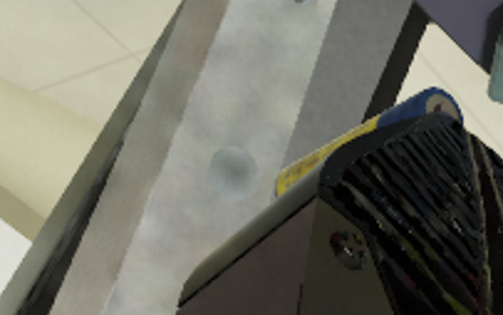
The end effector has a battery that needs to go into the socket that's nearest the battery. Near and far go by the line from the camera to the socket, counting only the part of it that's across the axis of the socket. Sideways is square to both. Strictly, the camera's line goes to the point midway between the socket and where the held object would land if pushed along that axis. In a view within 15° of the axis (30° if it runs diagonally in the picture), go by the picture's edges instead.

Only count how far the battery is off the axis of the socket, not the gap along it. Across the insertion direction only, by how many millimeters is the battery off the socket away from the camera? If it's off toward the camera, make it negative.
+2.5 mm
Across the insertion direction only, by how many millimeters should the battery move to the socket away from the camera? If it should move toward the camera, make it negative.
-2.5 mm
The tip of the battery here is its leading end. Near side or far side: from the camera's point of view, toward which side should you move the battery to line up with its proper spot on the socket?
Near side
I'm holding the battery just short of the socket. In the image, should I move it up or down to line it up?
up
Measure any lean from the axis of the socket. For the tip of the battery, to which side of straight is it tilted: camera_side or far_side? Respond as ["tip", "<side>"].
["tip", "camera_side"]
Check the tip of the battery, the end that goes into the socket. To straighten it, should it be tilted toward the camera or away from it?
Away from it
